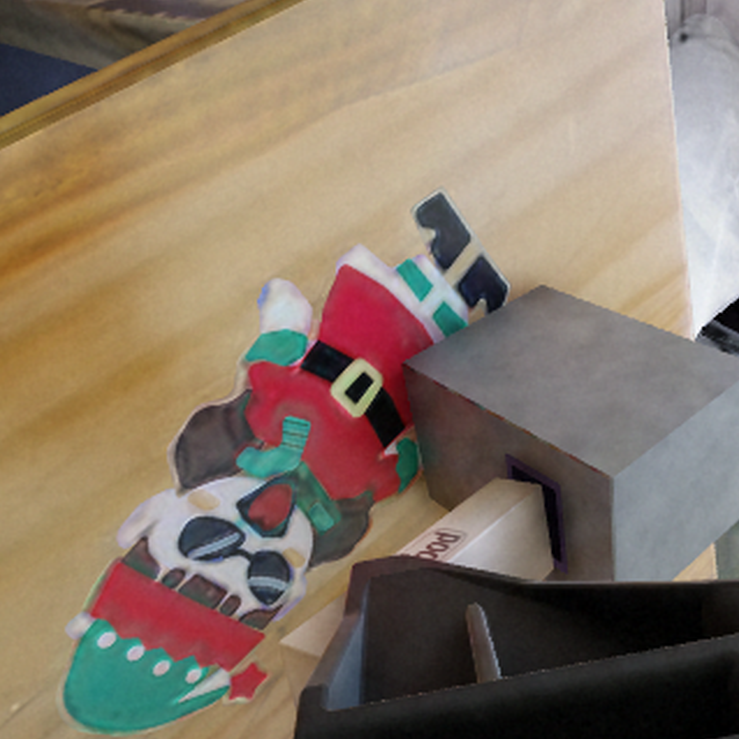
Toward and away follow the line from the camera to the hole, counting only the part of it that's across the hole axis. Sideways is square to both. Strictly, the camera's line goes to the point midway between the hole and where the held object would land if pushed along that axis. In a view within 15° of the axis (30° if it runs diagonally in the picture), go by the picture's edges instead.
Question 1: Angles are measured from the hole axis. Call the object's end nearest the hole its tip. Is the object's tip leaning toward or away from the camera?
It's leaning away from the camera.
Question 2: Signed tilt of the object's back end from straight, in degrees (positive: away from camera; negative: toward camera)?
-18°
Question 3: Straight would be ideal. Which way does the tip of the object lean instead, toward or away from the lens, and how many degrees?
Away from the lens, 18°
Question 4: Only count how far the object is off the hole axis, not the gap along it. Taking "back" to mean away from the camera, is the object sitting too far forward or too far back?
too far forward
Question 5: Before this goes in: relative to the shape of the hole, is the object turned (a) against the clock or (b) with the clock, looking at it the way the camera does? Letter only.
a
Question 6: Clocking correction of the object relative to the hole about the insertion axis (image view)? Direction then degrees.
CW 12 deg
